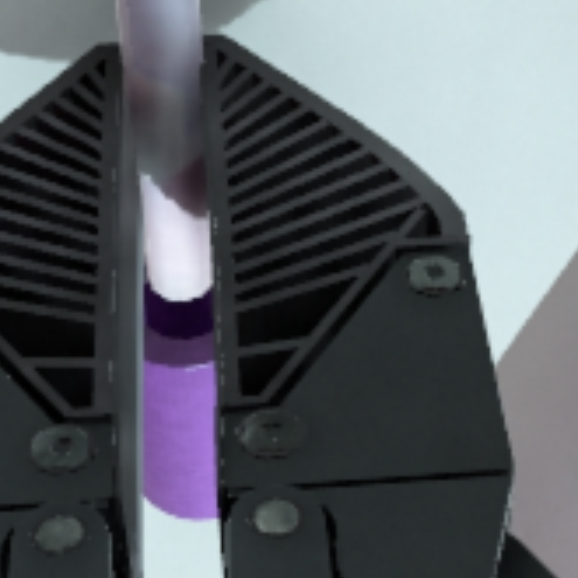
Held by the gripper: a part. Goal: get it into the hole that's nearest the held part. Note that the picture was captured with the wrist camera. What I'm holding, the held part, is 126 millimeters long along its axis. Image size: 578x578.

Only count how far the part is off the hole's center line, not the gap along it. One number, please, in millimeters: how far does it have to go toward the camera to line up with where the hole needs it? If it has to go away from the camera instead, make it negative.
+3 mm
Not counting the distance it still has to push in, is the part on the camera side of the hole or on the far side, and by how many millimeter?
On the far side, 3 mm.
